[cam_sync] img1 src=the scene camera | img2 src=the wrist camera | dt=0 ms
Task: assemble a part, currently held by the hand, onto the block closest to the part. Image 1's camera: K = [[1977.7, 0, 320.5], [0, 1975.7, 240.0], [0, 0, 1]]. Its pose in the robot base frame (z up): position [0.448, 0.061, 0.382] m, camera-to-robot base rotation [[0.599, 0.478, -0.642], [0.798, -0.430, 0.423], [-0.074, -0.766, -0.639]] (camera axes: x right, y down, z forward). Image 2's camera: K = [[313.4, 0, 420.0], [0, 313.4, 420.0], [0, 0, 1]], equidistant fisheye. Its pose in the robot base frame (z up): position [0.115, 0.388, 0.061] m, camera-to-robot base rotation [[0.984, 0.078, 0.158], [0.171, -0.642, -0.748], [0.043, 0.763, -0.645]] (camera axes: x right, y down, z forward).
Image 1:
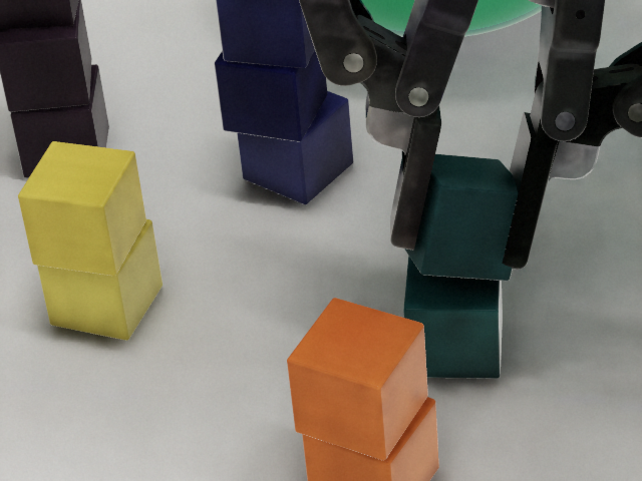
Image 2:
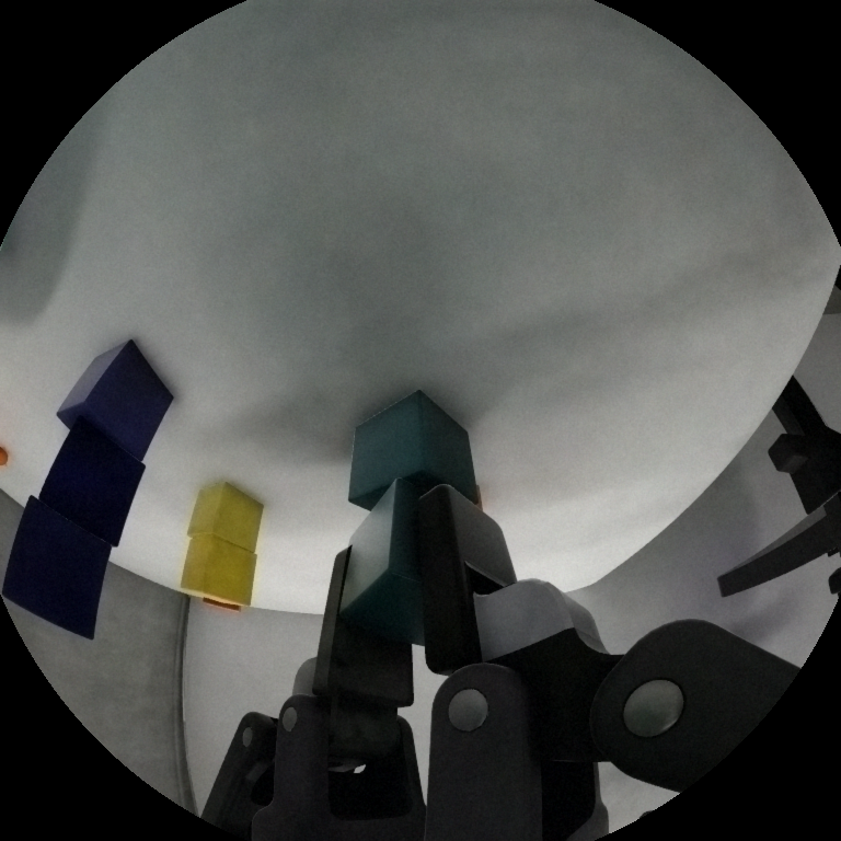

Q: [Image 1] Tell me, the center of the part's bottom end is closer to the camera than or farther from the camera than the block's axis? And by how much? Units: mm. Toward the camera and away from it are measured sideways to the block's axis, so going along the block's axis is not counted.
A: 0.0 mm
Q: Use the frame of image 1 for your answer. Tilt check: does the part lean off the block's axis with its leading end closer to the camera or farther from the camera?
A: closer
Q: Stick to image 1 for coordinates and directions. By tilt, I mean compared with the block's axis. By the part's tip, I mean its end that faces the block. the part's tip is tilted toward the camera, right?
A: yes
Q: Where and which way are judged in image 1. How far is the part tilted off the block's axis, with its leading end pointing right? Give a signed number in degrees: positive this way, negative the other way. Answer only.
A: -14
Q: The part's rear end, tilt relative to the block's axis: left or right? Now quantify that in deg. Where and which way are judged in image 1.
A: 14° right
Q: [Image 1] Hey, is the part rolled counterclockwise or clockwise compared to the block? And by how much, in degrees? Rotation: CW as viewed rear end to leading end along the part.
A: 18° counterclockwise
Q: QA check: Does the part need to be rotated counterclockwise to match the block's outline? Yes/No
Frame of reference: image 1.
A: No
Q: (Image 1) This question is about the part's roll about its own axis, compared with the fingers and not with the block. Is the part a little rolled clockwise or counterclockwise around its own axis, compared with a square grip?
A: counterclockwise
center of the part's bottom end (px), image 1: (451, 259)
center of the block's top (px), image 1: (452, 279)
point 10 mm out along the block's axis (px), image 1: (451, 251)
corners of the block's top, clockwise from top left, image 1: (408, 248), (501, 249), (499, 311), (402, 310)
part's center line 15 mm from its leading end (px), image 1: (463, 208)
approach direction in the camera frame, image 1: [0.07, 0.77, 0.64]
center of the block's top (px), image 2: (414, 504)
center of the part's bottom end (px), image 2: (415, 529)
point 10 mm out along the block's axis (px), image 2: (416, 540)
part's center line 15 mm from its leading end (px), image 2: (415, 577)
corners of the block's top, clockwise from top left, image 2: (345, 502), (424, 469), (480, 504), (408, 528)
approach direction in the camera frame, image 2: [-0.04, -0.76, 0.64]
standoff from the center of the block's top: 7.1 mm
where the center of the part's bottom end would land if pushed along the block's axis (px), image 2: (414, 504)
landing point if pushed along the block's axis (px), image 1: (452, 279)
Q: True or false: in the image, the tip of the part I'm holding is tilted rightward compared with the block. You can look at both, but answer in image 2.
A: True
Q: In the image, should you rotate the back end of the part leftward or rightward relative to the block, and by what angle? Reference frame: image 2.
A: Rightward, 2°
